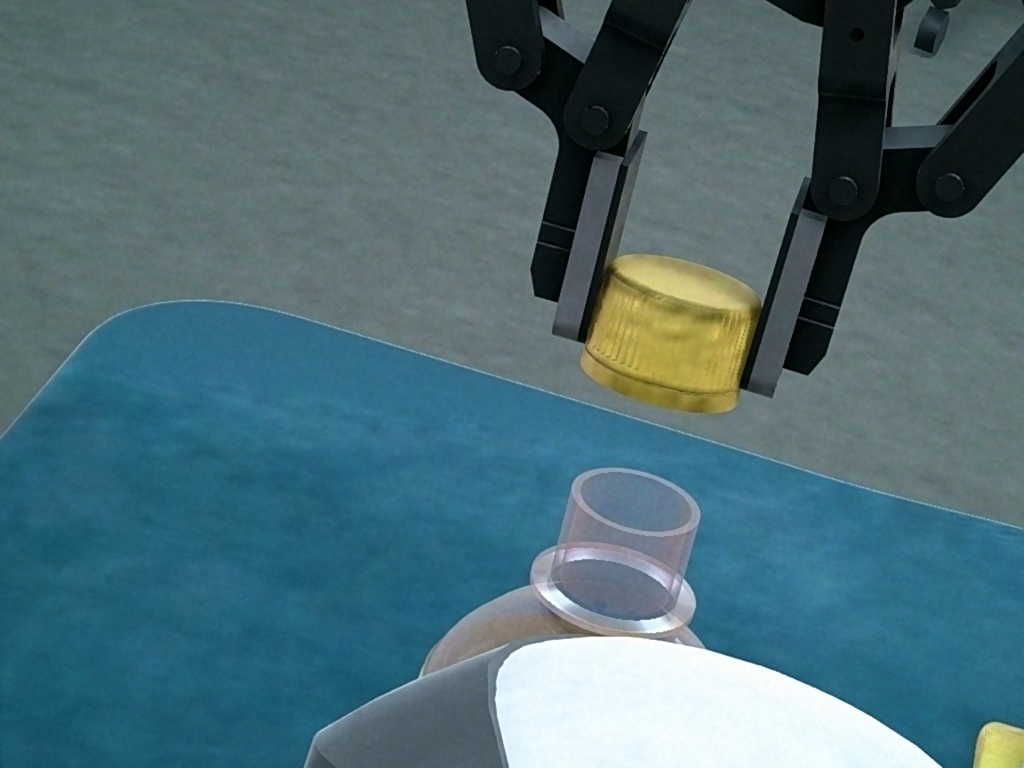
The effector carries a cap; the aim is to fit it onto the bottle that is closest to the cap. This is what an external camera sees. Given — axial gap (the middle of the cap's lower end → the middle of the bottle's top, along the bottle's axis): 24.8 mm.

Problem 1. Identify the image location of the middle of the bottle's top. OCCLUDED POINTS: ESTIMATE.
(636, 501)

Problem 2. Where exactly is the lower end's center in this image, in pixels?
(659, 381)

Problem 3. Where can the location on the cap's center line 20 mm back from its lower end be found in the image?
(686, 281)

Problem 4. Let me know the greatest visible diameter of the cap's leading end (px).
162 px

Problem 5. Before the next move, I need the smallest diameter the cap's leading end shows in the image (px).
48 px

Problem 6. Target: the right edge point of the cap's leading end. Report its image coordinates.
(737, 402)

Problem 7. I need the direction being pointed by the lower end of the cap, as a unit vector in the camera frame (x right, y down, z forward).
[-0.24, 0.92, 0.31]

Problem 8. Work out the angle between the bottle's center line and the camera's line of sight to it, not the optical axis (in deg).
62.0°

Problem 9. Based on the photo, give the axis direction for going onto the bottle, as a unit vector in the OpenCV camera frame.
[-0.22, 0.87, 0.45]

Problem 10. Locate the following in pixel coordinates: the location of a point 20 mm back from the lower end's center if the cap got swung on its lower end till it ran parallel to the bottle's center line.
(685, 287)

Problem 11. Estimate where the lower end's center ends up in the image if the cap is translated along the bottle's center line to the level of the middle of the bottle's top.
(628, 493)

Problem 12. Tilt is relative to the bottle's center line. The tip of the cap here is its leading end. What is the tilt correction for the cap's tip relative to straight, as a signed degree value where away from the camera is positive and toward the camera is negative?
+8.4°

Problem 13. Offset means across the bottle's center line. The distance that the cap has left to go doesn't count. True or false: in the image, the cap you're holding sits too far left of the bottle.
True

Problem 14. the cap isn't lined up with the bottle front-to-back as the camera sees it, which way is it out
back, away from the camera

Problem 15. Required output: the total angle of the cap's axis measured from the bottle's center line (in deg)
8.4°
